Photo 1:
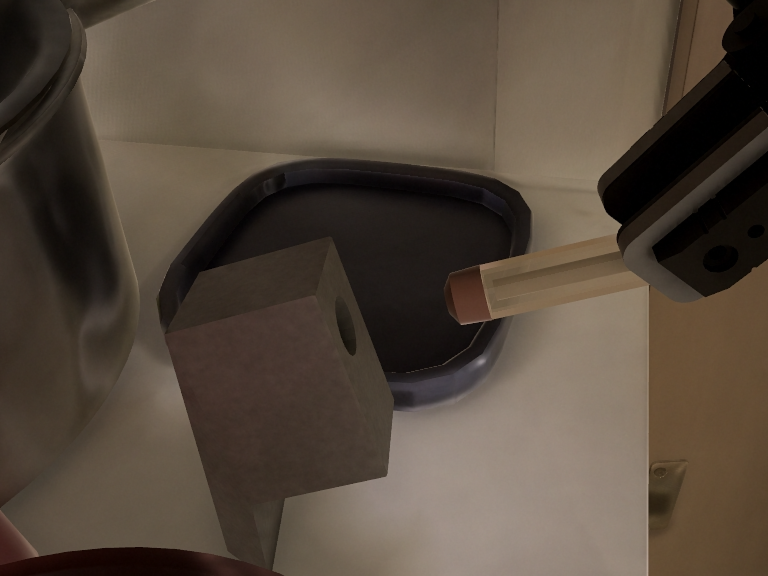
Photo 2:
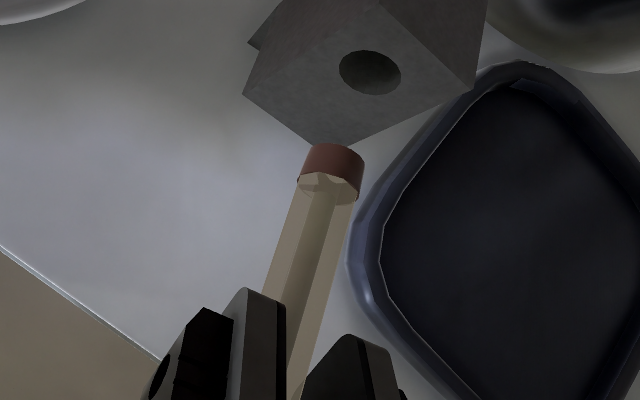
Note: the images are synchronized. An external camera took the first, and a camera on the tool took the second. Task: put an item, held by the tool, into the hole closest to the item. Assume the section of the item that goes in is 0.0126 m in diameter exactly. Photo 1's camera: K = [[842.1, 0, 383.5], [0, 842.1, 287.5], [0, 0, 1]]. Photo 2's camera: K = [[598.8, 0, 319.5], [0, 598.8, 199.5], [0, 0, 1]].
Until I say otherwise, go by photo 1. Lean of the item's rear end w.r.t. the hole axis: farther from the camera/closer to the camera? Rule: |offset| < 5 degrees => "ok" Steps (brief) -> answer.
If it were straight, the item would be seen about 83° from end-on
It's seen about 84° from end-on
Its rear end leans 84 - 83 = 1° farther from the camera, so its leading end points closer to the camera
Answer: ok
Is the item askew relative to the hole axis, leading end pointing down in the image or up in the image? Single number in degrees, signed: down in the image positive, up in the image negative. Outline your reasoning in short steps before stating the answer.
Leading end at [447, 300]
30 mm back along its center line: [579, 271]
If it were straight, that would be at [579, 267]
The difference has a component of 3.6 px down in the image
At about 4.57 px/mm, that's 3.6 / 4.57 = 0.8 mm
Its rear end leans asin(0.8 / 30) = 2° that way, so its leading end points up in the image
Answer: -2
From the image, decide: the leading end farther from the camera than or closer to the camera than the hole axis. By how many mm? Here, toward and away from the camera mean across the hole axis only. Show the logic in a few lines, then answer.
Photo 1: leading end at [447, 300], hole at [346, 325]
Photo 2: leading end at [338, 152], hole at [369, 73]
Let g be the gap along the axis, d the offset away from photo 1's camera, and s the offset downward in photo 1
s ≈ 0.2 mm
In photo 1 it looks 23.4 mm out along the axis: 0.97 g + 0.25 d = 23.4
In photo 2 it looks -1.7 mm across the axis (right is positive): 0.47 d - 0.88 s = -1.7
Solving: g = 25.0 mm, d = -3.2 mm
Answer: closer, 3.2 mm
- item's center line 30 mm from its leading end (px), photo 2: [297, 286]
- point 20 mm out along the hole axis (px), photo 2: [350, 142]
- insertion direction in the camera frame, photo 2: [0.25, -0.84, 0.49]
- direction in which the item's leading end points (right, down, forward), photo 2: [0.26, -0.85, 0.46]
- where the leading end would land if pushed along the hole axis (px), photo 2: [364, 63]
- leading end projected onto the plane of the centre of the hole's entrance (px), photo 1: [342, 327]
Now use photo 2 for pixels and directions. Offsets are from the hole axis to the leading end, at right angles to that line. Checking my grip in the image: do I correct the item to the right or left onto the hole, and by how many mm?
Right, 1.7 mm
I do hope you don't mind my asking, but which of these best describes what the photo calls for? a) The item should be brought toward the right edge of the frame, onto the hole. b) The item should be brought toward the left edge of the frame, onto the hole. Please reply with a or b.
a
